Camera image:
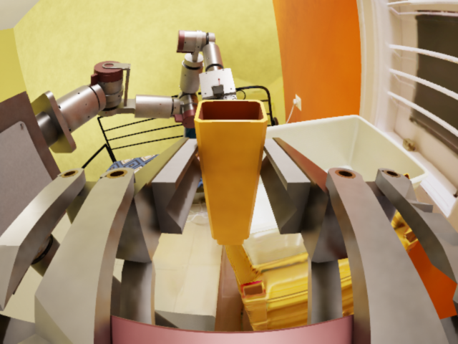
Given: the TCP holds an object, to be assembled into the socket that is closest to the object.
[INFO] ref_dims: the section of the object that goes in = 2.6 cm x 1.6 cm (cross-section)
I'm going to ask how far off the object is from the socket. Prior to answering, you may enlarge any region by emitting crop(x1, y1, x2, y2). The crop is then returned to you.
crop(120, 150, 300, 330)
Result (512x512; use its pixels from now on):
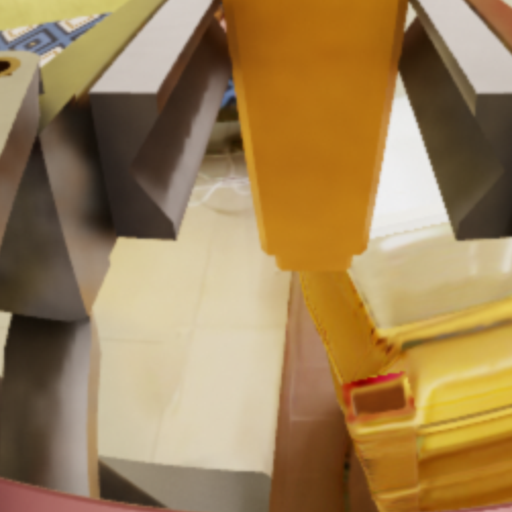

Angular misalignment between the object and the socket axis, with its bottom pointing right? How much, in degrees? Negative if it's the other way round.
-7

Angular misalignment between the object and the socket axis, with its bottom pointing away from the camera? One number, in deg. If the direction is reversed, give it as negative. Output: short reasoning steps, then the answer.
If it were straight, the object would be seen about 39° from end-on
It's seen about 25° from end-on
Its top leans 39 - 25 = 14° toward the camera, so its bottom points away from the camera
Answer: 14

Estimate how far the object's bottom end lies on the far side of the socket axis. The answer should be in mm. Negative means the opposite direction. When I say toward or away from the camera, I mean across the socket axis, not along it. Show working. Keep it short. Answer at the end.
Bottom at [313, 250], socket at [378, 398]
Gap along the axis ≈ 124.2 mm
Pushed straight in, it lands at [351, 391]
Its miss has a component of 12.2 px away from the camera
Scale that way ≈ 1.69 px/mm
Offset = 12.2 / 1.69 = 7.2 mm
Answer: 7.2

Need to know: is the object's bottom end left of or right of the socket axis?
Left

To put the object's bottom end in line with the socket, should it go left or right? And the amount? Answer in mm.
12.7 mm right

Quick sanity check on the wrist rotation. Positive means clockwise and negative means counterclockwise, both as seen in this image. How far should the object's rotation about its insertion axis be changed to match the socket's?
-6°

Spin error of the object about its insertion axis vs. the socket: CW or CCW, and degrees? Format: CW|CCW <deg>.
CW 6

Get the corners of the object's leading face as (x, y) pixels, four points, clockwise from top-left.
[277, 230], [349, 230], [351, 270], [276, 270]

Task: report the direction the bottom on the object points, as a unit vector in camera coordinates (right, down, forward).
[0.00, 0.68, 0.73]

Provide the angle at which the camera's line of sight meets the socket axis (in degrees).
24

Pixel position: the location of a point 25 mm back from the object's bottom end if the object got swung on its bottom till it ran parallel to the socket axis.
[301, 203]

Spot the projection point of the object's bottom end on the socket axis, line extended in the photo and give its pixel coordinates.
[352, 258]
